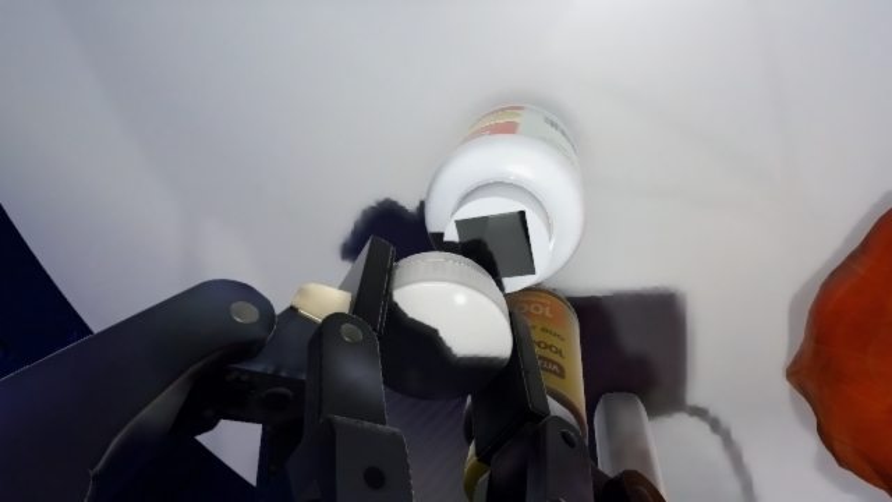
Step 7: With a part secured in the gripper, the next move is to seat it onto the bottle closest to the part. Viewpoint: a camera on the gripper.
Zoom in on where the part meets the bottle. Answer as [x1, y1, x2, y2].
[330, 60, 670, 400]
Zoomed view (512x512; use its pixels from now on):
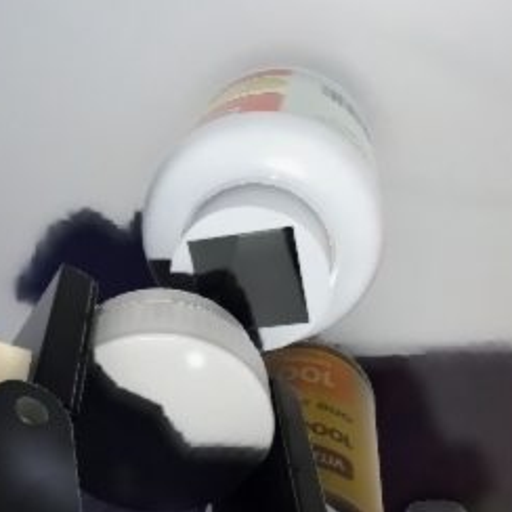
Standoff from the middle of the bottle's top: 17.7 mm
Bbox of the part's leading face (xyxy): [63, 289, 256, 444]
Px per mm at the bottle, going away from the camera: 4.5

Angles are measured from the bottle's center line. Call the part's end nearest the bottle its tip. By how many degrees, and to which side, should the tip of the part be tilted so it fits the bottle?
11.7° to the right

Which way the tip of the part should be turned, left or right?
It should be turned to the right.
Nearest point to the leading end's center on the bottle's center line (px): (238, 324)

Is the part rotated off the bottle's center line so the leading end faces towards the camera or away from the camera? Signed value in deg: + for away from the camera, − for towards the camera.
-1.0
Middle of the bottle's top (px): (248, 282)

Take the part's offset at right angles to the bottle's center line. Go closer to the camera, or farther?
Closer.

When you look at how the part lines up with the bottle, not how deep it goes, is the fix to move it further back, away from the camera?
No
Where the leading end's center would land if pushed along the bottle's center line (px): (178, 326)
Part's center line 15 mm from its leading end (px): (158, 425)
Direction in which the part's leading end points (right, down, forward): [0.00, -0.50, 0.87]
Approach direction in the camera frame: [0.20, -0.43, 0.88]
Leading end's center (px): (160, 372)

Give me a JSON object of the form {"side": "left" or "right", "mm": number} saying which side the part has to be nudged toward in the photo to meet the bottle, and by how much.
{"side": "right", "mm": 10.8}

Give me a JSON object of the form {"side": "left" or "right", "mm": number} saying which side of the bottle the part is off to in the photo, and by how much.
{"side": "left", "mm": 10.8}
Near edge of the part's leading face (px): (185, 291)
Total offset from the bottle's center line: 18.5 mm
